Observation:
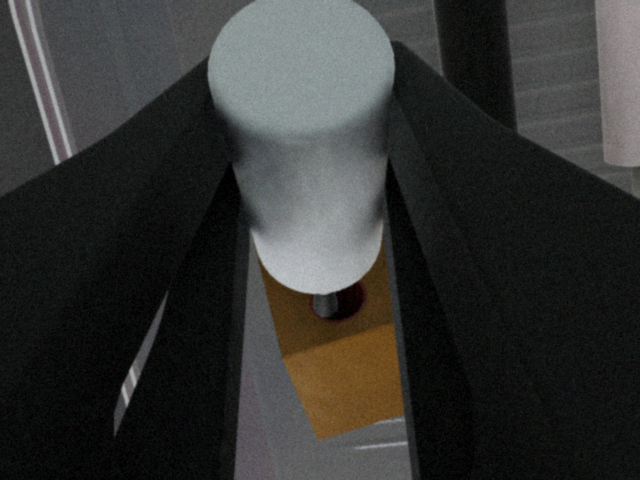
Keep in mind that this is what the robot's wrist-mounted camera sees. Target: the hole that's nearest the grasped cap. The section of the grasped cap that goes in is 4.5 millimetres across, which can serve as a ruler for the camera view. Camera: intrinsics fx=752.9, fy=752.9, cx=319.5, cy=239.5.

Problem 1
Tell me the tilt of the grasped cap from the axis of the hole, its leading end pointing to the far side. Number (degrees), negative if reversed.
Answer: +16
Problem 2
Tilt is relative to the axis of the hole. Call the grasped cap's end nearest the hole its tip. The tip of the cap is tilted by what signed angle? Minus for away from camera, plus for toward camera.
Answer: -16°
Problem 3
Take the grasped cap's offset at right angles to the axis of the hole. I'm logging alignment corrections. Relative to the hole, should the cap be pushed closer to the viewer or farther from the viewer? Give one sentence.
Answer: It should be pushed farther from the viewer.
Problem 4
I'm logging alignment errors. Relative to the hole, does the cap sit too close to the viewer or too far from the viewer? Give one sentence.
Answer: It sits too close to the viewer.
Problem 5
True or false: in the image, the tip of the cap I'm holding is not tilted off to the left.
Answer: False
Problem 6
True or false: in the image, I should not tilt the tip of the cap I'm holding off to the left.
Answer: True
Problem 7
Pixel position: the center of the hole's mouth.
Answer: (338, 298)
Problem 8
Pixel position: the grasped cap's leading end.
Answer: (325, 306)
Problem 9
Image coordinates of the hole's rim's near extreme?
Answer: (344, 319)
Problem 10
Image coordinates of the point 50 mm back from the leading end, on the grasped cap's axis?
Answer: (311, 170)
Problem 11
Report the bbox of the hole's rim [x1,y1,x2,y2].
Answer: [312, 276, 364, 320]
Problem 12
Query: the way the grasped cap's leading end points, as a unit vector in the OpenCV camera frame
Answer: [0.04, 0.42, 0.91]
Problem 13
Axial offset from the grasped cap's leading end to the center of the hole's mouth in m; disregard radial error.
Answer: 0.0056 m
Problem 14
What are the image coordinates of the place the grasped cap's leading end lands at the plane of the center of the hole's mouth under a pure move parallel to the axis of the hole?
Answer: (331, 322)
